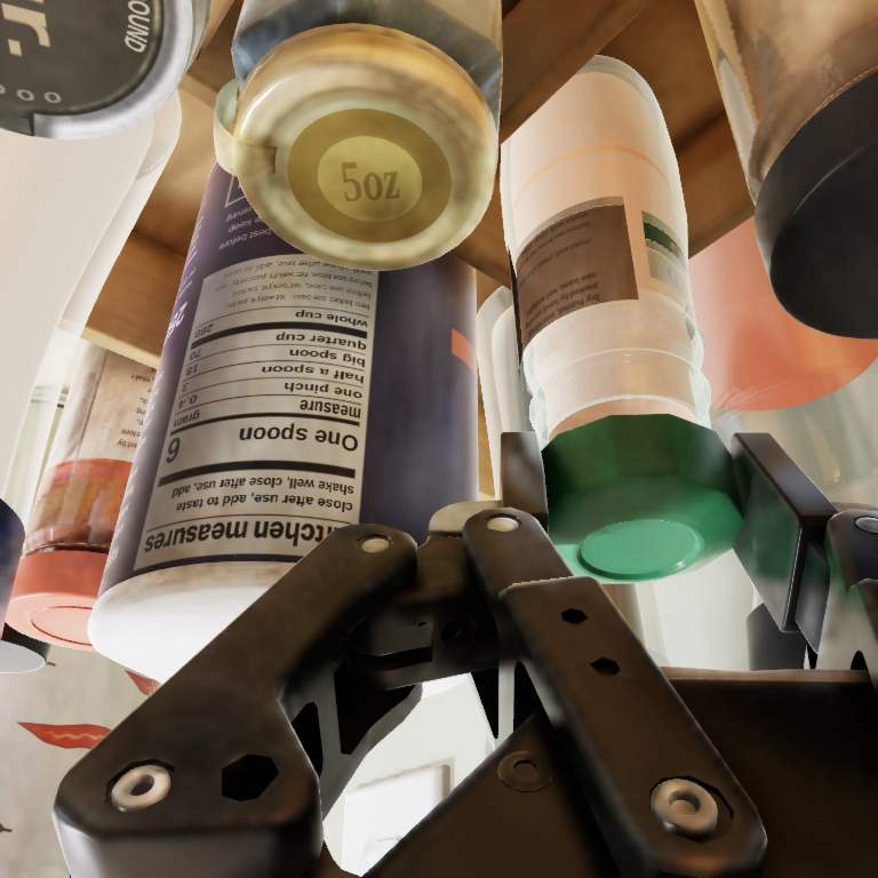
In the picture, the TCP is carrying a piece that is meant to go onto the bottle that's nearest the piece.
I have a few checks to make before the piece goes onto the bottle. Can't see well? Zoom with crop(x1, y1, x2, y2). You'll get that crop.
crop(480, 300, 790, 610)
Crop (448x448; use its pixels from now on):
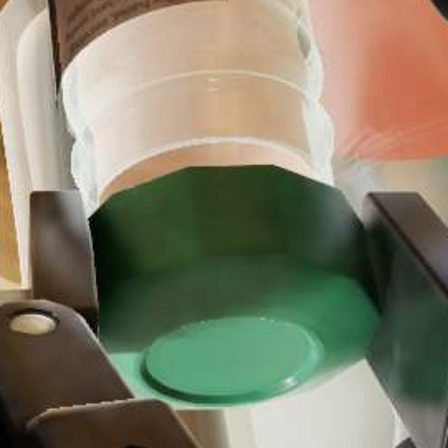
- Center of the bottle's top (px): (206, 206)
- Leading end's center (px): (212, 254)
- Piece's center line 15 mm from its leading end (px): (225, 346)
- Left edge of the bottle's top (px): (83, 221)
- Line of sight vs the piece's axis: 56°
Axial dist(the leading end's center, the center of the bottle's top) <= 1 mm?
No
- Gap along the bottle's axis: 7 mm
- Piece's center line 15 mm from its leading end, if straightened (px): (224, 351)
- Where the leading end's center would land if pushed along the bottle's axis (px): (206, 214)
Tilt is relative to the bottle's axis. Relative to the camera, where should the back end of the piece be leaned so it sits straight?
Away from the camera
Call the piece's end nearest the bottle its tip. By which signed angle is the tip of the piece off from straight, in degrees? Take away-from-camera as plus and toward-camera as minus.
+5°
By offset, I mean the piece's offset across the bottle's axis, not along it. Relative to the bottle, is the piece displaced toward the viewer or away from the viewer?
Away from the viewer
